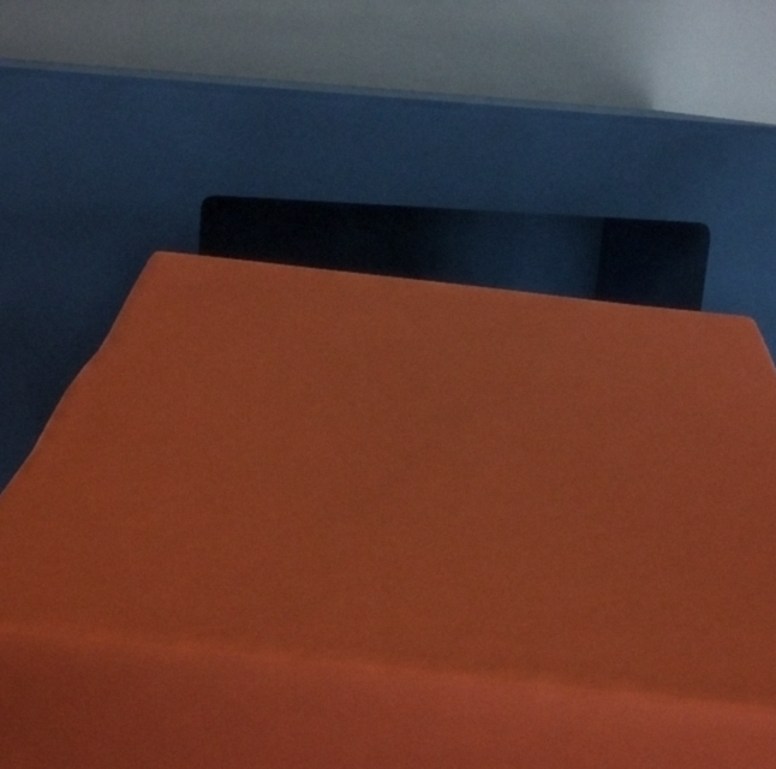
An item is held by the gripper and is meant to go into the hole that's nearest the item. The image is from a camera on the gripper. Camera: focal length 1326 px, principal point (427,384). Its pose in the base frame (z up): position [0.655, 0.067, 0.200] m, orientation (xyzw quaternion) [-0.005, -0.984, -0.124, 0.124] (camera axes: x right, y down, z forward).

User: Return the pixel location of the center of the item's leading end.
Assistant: (422,545)
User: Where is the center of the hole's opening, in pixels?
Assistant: (446,476)
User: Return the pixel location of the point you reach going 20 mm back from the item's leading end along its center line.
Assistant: (415,662)
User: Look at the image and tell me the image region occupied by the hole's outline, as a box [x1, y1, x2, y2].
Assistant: [178, 194, 712, 732]
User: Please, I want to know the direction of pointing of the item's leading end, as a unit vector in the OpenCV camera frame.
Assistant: [0.03, -0.45, 0.89]
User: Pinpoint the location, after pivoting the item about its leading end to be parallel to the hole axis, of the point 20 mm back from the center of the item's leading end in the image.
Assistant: (473,621)
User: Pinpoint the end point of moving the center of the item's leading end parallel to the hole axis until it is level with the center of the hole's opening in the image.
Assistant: (393,502)
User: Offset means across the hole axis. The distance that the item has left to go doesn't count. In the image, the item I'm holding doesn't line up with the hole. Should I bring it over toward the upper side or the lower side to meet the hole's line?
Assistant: upper
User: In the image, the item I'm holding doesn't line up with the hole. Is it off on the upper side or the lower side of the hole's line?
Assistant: lower
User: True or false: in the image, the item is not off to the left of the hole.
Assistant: False
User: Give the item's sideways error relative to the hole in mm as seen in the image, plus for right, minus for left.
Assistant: -6 mm
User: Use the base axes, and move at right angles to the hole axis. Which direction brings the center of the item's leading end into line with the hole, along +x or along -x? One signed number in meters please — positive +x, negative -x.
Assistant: -0.006
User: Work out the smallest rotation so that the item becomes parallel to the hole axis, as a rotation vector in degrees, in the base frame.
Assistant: [13, -15, 0]
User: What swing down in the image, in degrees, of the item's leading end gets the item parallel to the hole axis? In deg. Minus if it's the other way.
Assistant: 12
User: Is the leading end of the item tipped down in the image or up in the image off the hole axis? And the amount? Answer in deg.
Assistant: 12° up
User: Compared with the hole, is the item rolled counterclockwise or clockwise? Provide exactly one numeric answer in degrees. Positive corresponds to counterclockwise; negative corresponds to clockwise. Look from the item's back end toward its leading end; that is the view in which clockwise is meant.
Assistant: 0
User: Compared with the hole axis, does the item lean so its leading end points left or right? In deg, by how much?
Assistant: 16° right
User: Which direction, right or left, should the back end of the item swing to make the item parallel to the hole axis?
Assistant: Right
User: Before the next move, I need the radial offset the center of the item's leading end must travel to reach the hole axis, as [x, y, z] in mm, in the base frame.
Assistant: [-6.4, -2.8, 0.0]
